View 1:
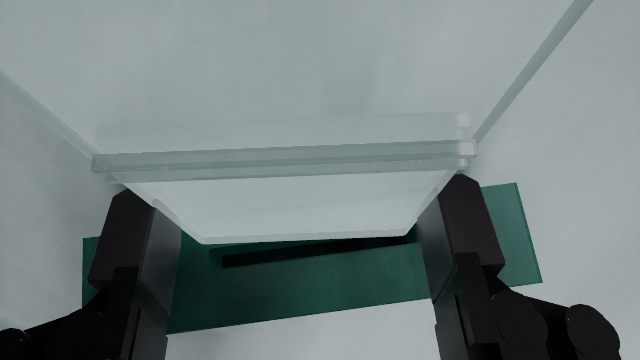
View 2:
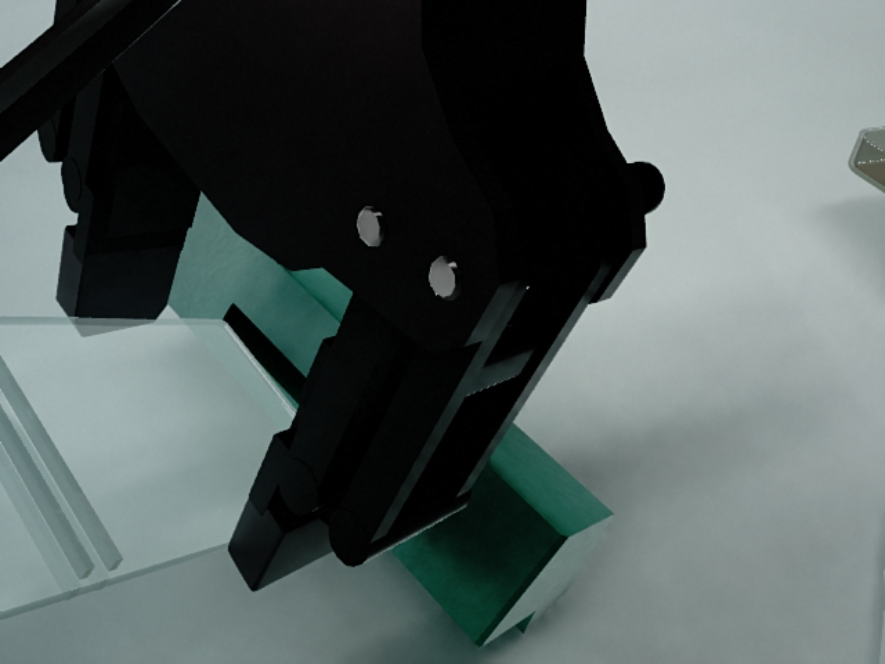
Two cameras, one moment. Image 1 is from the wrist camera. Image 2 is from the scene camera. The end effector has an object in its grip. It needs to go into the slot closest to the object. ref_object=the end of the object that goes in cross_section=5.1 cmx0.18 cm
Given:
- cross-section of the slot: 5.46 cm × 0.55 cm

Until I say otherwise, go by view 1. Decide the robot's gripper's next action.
Swing the object's tail end 3 deg down in the image, pivoting on its leading end. Twist it 5 deg counterclockwise, as seen from its tail end. Shift the object 2.9 mm right and 1.5 mm down in the image. Then push it straight in.
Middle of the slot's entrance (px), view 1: (314, 245)
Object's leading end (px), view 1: (303, 236)
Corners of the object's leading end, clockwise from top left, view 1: (201, 237), (404, 229), (405, 236), (201, 244)
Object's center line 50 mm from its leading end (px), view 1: (288, 162)
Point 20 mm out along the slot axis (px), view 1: (314, 232)
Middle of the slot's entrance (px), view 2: (301, 390)
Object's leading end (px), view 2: (290, 406)
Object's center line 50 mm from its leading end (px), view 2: (50, 436)
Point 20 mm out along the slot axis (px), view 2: (230, 392)
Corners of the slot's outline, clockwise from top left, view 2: (232, 301), (395, 470), (380, 492), (220, 322)
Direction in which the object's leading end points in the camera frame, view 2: [0.53, 0.00, 0.85]
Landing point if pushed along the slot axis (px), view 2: (305, 406)
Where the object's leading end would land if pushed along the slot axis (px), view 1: (303, 239)
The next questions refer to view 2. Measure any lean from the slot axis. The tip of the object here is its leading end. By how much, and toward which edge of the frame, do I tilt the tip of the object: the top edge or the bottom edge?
3° toward the bottom edge
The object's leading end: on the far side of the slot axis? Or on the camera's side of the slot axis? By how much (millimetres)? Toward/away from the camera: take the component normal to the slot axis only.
Camera's side, 0.8 mm
